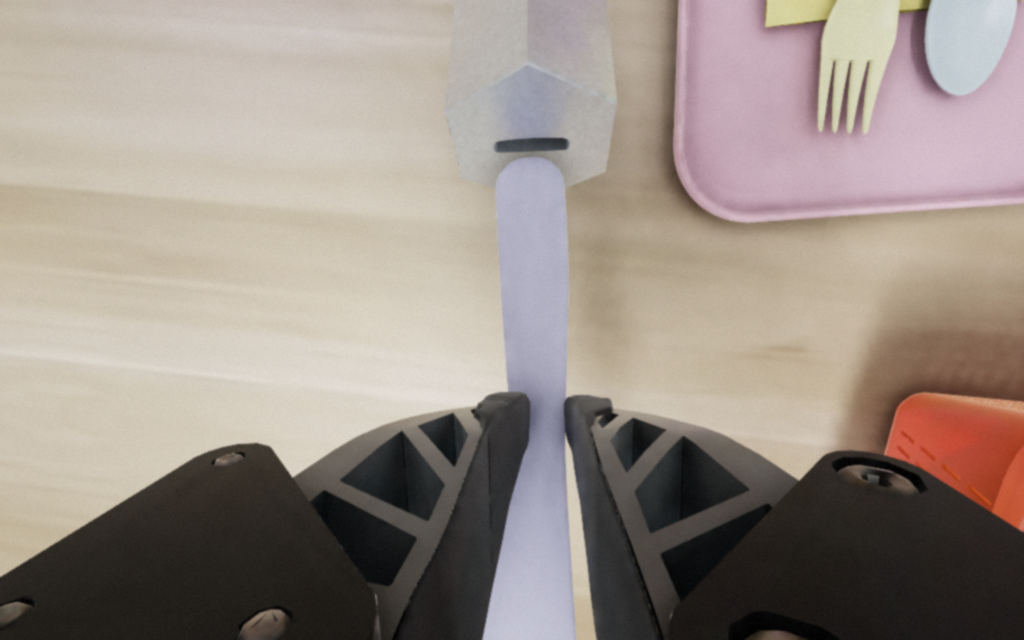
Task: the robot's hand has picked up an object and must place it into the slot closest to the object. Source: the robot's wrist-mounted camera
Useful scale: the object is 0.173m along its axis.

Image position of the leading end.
(530, 158)
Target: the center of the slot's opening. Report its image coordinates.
(531, 144)
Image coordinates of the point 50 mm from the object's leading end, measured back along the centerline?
(530, 313)
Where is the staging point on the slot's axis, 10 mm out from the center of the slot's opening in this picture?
(531, 172)
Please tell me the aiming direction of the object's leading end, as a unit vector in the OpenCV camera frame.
[0.01, -0.92, 0.39]
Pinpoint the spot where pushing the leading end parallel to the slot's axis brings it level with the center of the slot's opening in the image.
(530, 151)
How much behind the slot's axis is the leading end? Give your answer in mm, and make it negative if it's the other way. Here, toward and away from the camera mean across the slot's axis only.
2
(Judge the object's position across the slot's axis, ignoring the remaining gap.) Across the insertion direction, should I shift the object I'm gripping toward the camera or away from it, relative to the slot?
I should shift it toward the camera.
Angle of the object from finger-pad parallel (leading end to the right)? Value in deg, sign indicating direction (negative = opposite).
0
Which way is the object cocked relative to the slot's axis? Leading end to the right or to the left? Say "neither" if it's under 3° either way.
neither
